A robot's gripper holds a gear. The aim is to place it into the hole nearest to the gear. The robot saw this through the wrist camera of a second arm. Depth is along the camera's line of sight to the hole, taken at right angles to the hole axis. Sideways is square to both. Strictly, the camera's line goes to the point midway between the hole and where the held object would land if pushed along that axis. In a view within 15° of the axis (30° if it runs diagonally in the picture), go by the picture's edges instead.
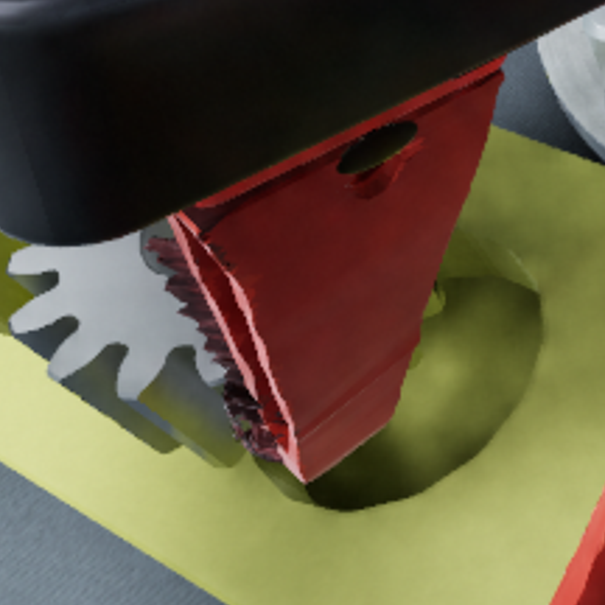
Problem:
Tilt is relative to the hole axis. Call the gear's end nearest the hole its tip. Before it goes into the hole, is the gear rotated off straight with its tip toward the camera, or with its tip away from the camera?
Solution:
It's rotated with its tip away from the camera.
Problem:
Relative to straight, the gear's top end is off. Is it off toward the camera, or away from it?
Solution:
toward
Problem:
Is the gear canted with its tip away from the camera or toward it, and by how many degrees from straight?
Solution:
Tip away from the camera, 8°
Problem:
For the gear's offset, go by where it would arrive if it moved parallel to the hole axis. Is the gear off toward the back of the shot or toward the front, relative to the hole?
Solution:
Toward the back
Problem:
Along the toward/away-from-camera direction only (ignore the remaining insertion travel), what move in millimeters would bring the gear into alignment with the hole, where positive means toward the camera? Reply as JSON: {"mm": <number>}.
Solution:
{"mm": 10.9}
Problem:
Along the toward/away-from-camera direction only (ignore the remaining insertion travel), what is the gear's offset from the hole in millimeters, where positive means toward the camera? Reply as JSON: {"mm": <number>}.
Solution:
{"mm": -10.9}
